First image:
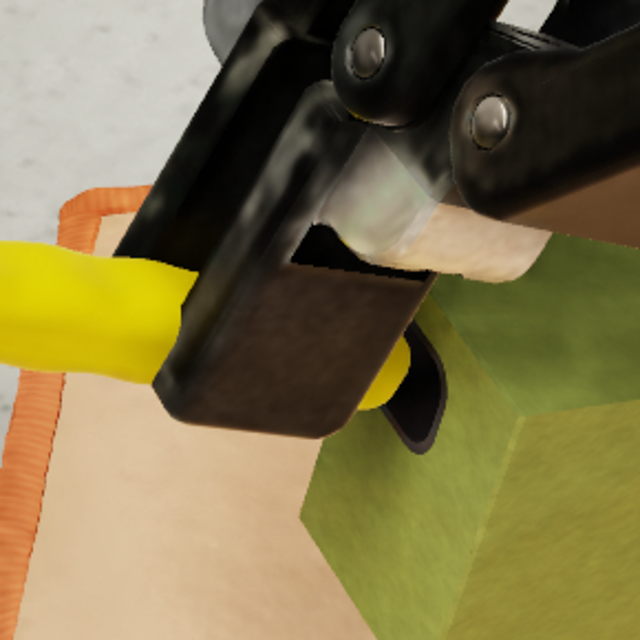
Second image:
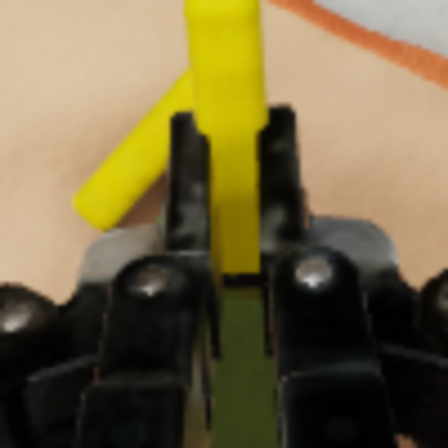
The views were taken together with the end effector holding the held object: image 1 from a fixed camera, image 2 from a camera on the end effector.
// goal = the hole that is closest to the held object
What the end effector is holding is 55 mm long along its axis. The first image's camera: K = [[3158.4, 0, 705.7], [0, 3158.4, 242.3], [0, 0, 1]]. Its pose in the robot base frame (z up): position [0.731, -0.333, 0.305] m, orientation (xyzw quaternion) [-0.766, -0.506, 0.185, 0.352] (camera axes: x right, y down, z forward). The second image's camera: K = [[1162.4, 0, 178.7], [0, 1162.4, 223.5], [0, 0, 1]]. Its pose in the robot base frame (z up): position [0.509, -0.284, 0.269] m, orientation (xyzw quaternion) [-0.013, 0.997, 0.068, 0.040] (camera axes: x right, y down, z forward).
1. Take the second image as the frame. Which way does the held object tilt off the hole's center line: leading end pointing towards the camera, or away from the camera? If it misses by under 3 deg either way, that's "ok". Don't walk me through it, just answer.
Away
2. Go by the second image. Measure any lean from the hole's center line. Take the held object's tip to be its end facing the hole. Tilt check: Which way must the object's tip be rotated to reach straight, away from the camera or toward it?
The tip must be rotated 17° toward the camera.
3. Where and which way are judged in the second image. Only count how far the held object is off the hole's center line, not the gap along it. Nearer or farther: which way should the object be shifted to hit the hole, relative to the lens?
Farther
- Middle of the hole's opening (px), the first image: (408, 381)
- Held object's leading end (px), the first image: (388, 356)
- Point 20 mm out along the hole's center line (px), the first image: (240, 405)
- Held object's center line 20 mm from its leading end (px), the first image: (235, 334)
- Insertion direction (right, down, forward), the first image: [0.81, -0.10, 0.58]
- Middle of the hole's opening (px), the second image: (245, 272)
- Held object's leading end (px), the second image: (244, 263)
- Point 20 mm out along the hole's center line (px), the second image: (237, 169)
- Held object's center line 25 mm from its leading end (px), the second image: (234, 149)
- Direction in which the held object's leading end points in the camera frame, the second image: [0.10, 0.77, 0.64]
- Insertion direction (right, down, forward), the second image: [0.10, 0.92, 0.39]
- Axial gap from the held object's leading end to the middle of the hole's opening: 4 mm
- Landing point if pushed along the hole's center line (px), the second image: (245, 283)
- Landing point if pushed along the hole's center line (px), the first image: (418, 352)
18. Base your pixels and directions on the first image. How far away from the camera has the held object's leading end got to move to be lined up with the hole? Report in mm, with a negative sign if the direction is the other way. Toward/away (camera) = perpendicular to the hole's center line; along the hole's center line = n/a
+3
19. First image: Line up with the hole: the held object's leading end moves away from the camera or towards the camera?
Away
